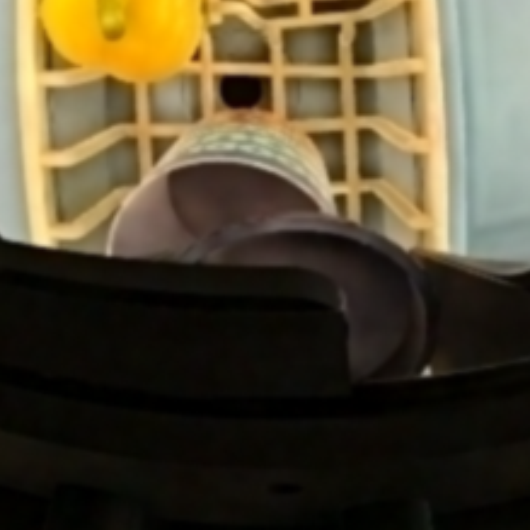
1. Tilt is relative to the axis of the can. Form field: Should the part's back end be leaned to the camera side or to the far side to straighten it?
The back end should be leaned 5° to the camera side.

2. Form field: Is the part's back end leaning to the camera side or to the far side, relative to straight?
The back end leans 5° to the far side.

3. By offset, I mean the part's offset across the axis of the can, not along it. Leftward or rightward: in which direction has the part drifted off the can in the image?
Rightward

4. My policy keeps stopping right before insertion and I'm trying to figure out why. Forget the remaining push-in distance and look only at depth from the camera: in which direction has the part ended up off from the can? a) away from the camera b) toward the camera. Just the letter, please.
a

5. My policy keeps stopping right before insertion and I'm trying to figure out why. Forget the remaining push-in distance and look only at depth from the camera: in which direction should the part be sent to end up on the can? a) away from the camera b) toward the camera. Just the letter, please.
b
